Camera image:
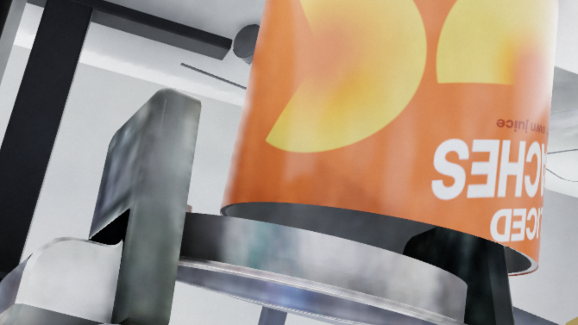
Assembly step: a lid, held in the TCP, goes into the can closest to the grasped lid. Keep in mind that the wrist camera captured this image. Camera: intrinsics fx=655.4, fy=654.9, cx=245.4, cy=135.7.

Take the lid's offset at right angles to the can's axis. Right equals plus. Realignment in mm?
13.4 mm

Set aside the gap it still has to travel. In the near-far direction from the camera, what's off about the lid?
It's too near the camera.

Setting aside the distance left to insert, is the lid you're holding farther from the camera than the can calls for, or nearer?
Nearer
